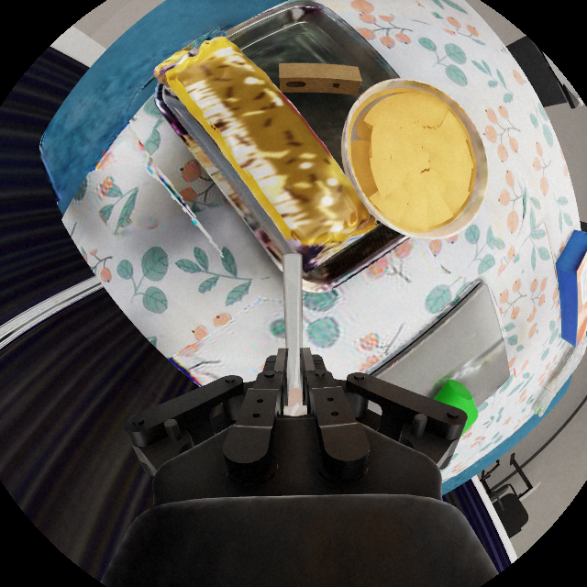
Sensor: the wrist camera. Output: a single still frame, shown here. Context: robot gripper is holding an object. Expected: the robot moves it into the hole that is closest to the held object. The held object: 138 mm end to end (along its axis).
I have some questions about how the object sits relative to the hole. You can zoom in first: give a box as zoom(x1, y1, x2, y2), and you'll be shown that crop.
zoom(150, 0, 480, 330)
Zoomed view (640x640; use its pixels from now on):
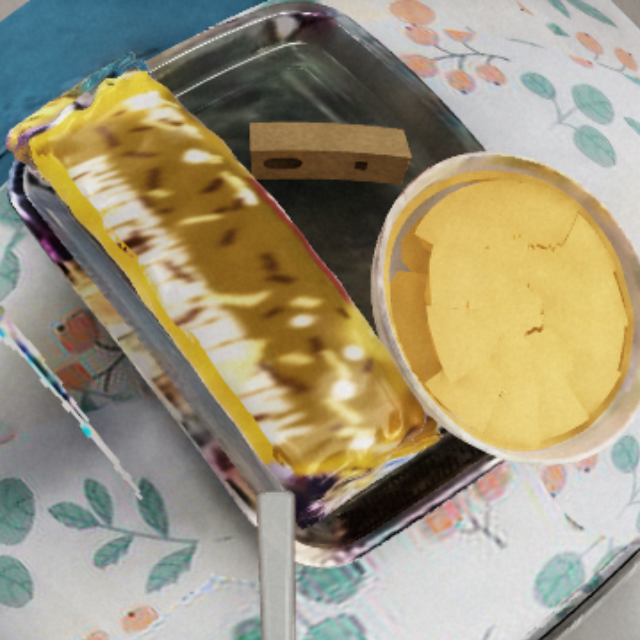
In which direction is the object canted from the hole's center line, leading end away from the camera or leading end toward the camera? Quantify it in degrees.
Toward, 5°
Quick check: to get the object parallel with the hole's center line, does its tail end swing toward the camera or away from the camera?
Toward
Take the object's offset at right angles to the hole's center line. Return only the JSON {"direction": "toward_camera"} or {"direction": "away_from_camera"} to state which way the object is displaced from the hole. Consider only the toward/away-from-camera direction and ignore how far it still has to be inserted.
{"direction": "away_from_camera"}
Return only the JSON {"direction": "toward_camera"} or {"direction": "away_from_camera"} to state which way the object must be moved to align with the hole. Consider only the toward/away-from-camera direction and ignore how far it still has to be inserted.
{"direction": "toward_camera"}
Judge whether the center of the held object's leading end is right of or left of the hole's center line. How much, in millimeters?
Left, 8.3 mm
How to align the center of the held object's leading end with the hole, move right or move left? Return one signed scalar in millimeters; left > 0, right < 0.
-8.3
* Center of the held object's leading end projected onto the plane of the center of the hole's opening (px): (262, 175)
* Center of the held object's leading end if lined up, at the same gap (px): (302, 486)
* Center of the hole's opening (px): (282, 163)
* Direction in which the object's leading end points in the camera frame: [-0.02, -0.99, -0.13]
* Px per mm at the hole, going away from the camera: 1.7
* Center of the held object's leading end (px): (275, 490)
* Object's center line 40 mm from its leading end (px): (278, 616)
